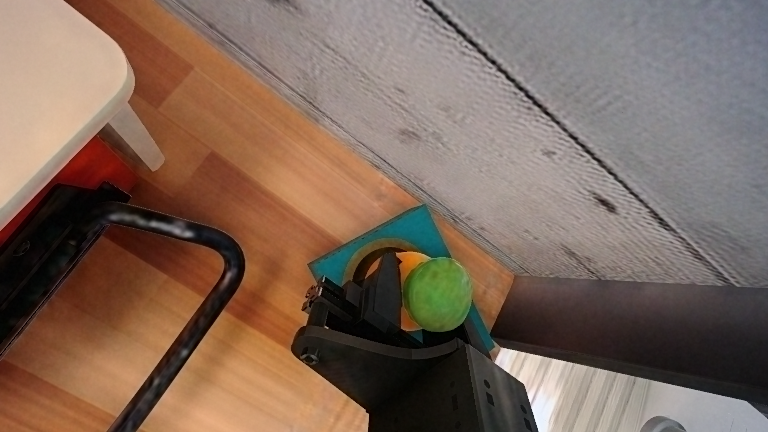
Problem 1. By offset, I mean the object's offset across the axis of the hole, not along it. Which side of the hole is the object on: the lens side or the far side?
the far side
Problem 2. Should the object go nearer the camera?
Yes
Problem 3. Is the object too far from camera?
Yes
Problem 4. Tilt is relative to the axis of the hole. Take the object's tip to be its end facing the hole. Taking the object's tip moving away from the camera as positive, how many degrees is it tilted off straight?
-6.1°
